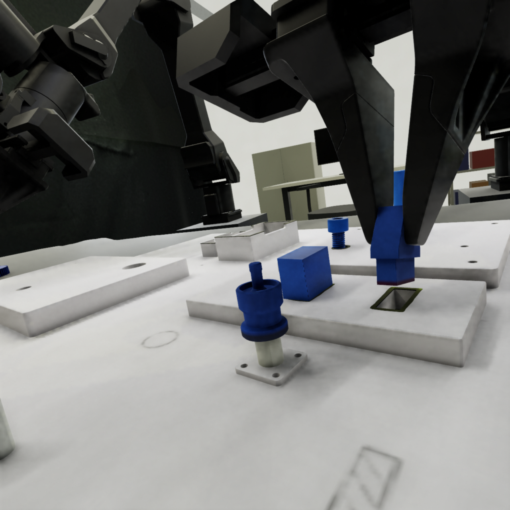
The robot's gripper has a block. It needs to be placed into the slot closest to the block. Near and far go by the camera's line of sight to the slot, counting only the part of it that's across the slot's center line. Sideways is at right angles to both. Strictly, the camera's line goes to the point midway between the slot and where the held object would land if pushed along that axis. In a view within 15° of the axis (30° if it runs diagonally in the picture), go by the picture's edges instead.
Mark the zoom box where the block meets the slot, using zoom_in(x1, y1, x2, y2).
zoom_in(310, 170, 480, 340)
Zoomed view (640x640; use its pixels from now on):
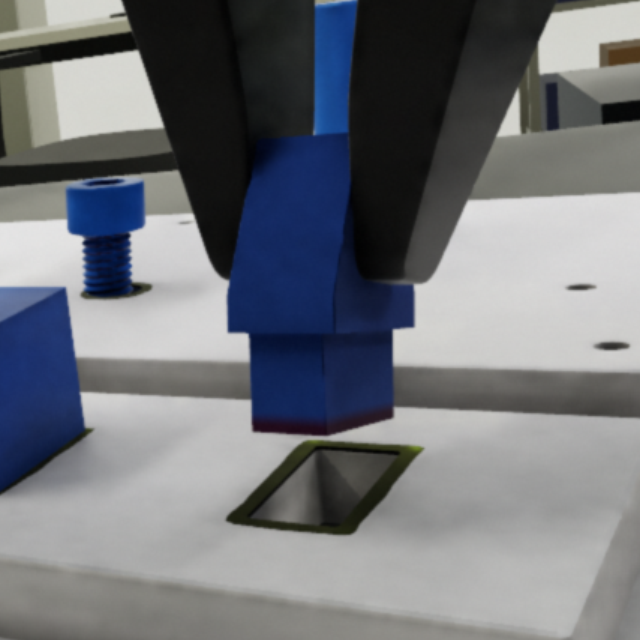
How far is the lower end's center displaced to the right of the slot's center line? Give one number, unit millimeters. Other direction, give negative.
0.3
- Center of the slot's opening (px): (326, 483)
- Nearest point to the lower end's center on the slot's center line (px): (320, 410)
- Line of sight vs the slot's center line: 69°
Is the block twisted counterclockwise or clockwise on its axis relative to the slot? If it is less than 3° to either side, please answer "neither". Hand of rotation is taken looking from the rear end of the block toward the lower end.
neither
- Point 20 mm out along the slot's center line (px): (309, 282)
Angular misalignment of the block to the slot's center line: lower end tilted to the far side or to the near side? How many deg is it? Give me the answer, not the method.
Near side, 12°
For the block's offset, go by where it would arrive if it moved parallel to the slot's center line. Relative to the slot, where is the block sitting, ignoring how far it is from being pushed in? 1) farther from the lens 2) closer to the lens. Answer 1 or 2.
2
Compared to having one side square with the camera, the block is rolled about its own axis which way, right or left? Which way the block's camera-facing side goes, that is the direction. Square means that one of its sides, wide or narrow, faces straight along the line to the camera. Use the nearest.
Left
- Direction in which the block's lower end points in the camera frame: [0.02, 1.00, 0.03]
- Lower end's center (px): (324, 425)
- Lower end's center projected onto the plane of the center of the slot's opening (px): (330, 500)
